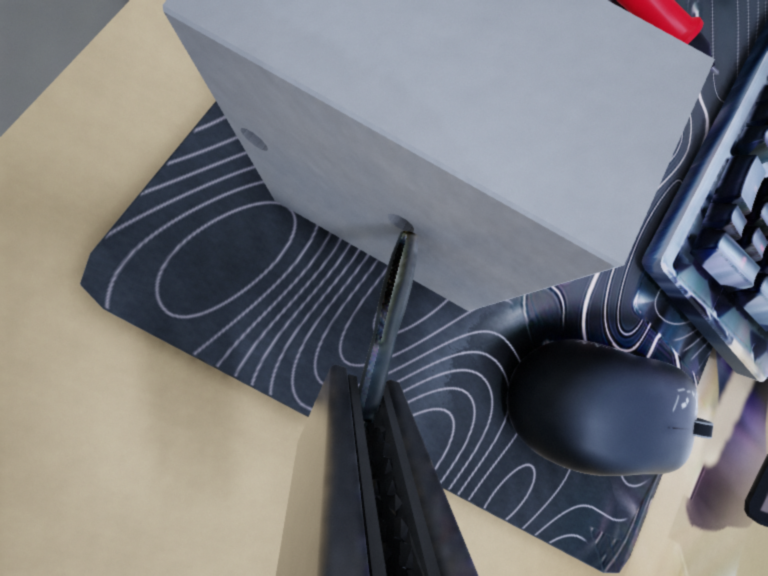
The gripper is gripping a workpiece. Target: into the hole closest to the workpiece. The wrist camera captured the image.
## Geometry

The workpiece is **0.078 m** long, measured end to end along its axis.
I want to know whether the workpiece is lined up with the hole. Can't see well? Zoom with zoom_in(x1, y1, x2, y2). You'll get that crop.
zoom_in(320, 180, 480, 340)
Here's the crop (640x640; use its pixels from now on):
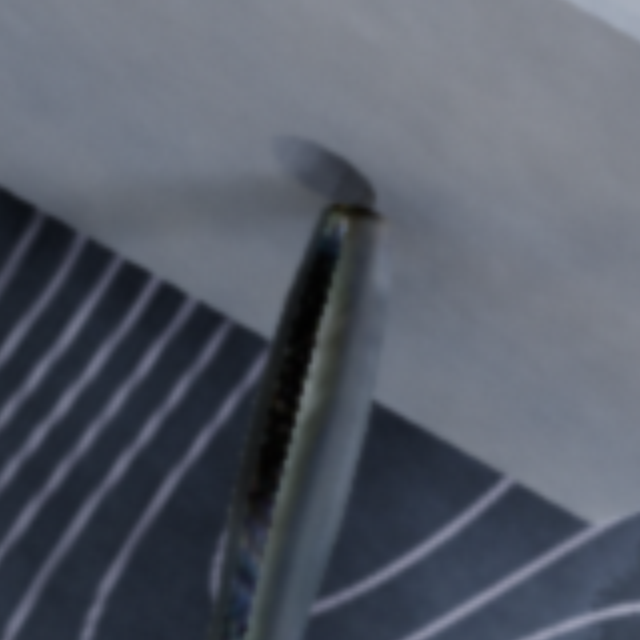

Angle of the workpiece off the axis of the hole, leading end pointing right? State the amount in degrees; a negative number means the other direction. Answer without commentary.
-14

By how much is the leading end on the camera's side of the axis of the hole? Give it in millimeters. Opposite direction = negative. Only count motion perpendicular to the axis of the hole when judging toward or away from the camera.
1.0

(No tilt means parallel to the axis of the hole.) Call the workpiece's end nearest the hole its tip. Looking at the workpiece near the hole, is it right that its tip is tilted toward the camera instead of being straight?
No
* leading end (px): [358, 221]
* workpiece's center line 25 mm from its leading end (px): [259, 599]
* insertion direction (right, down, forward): [0.49, -0.85, 0.17]
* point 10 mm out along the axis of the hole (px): [246, 301]
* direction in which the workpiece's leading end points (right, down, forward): [0.25, -0.94, 0.22]
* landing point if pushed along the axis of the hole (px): [372, 195]
